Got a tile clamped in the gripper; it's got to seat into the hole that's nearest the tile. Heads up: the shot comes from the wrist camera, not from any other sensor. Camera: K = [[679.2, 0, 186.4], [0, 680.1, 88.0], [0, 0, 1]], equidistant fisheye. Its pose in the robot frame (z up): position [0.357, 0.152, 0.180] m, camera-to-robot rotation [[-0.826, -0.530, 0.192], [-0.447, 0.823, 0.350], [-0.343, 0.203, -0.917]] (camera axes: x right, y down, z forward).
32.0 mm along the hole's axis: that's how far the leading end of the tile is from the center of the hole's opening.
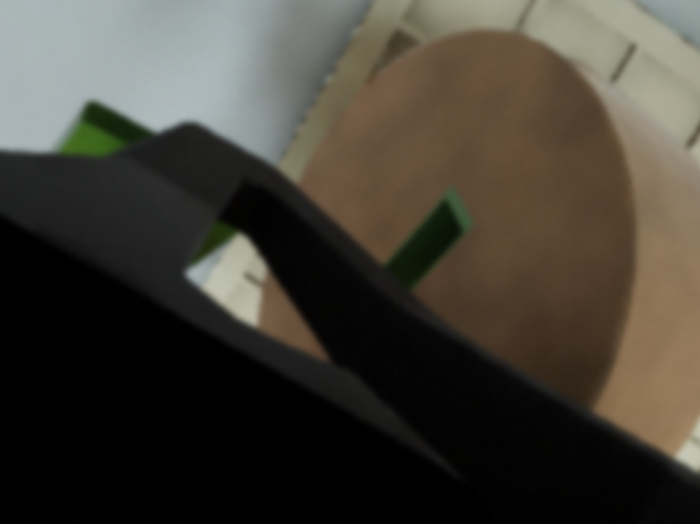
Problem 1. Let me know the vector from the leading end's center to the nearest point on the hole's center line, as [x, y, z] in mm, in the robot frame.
[0.6, -2.4, -1.0]
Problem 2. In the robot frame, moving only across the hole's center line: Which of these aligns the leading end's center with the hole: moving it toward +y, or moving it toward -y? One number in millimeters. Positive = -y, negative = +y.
2
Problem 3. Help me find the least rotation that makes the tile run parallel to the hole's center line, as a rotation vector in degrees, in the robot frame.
[-3, -3, 5]
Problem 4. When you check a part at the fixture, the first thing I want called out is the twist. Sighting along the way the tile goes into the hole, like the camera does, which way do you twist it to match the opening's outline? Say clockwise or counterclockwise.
counterclockwise
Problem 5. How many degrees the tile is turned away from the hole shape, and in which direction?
15° clockwise
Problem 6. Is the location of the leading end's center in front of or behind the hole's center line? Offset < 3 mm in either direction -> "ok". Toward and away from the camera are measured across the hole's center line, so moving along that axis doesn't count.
ok
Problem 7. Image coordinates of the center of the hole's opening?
(396, 277)
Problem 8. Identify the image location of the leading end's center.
(211, 243)
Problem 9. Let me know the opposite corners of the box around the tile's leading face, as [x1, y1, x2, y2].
[162, 188, 268, 289]
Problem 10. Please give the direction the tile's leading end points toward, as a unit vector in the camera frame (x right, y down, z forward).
[0.84, 0.45, 0.30]
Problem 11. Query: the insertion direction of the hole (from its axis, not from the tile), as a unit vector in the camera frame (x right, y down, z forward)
[0.88, 0.35, 0.31]
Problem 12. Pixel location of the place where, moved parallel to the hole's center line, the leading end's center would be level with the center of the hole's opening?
(390, 293)
